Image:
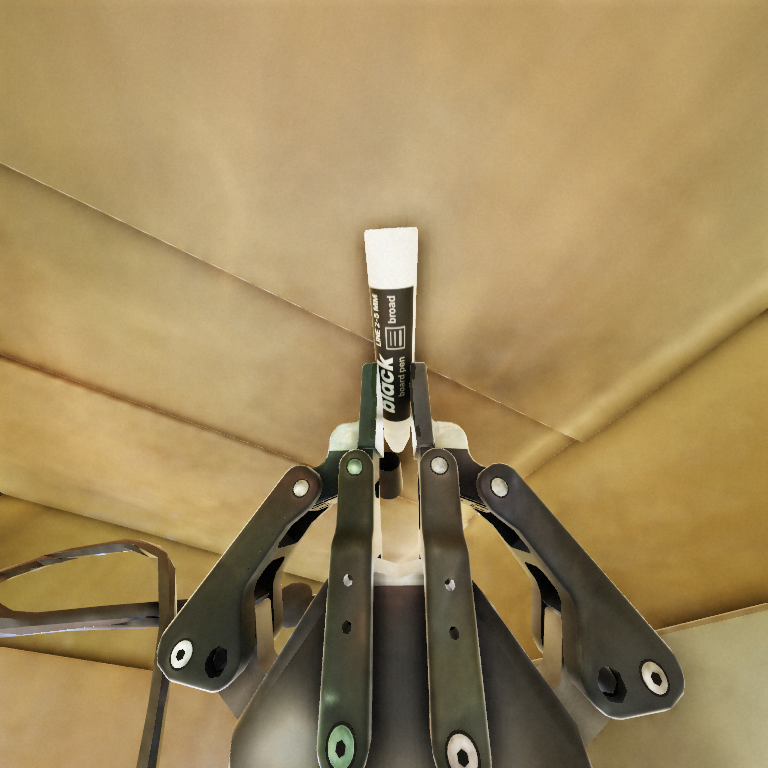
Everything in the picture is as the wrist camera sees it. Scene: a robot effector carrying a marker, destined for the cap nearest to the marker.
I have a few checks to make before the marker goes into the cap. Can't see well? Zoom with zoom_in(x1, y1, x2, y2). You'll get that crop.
zoom_in(320, 350, 450, 480)
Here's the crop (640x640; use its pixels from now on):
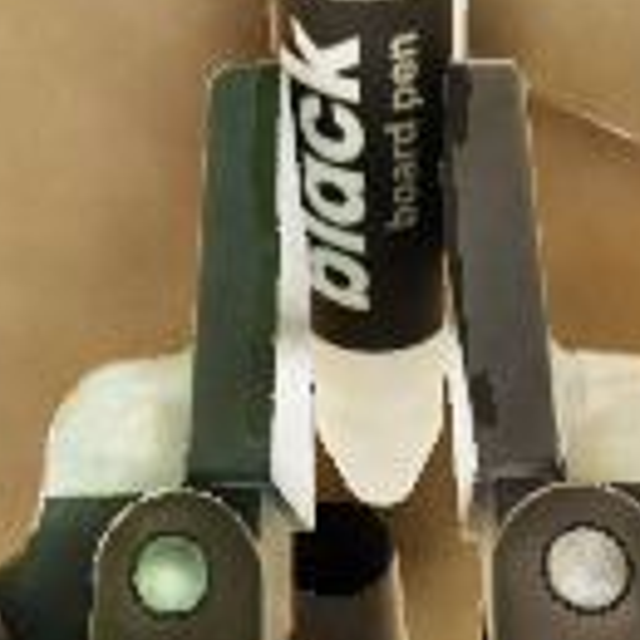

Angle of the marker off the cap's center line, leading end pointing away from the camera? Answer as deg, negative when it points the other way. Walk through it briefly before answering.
If it were straight, the marker would be seen about 45° from end-on
It's seen about 41° from end-on
Its back end leans 45 - 41 = 4° toward the camera, so its leading end points away from the camera
Answer: +4

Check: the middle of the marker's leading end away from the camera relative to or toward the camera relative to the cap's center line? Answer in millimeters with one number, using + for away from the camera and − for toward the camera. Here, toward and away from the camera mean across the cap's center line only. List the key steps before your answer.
Leading end at [380, 478], cap at [333, 548]
Gap along the axis ≈ 8.2 mm
Pushed straight in, it lands at [381, 526]
Its miss has a component of 21.9 px away from the camera
Scale that way ≈ 6.26 px/mm
Offset = 21.9 / 6.26 = 3.5 mm
Answer: +3.5

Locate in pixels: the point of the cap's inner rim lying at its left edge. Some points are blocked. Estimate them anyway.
[273, 549]
